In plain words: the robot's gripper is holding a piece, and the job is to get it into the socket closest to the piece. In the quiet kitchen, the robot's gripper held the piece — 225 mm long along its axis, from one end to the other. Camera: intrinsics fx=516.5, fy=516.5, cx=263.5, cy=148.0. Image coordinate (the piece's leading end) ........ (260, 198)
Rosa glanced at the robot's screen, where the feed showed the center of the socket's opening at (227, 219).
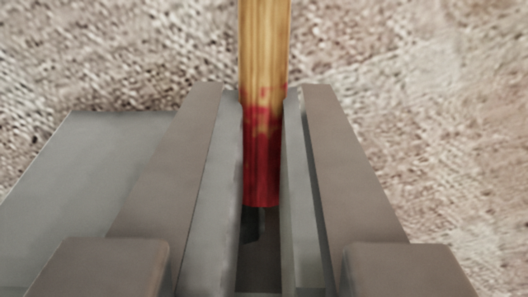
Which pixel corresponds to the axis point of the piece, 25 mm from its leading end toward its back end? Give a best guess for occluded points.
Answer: (263, 40)
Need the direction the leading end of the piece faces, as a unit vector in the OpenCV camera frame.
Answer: [-0.02, 0.84, 0.54]
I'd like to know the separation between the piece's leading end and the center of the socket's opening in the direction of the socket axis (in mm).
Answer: 3 mm
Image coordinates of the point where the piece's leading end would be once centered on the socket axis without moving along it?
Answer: (227, 205)
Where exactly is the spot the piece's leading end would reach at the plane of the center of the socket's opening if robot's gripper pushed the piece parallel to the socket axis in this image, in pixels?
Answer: (260, 212)
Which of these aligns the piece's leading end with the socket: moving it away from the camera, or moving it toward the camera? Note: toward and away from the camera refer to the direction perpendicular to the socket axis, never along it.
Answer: Toward
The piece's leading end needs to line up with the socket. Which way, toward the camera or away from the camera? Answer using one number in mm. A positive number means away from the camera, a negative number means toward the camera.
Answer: -2
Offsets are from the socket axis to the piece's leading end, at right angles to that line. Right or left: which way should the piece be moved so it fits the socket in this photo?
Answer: left
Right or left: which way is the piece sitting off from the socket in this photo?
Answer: right
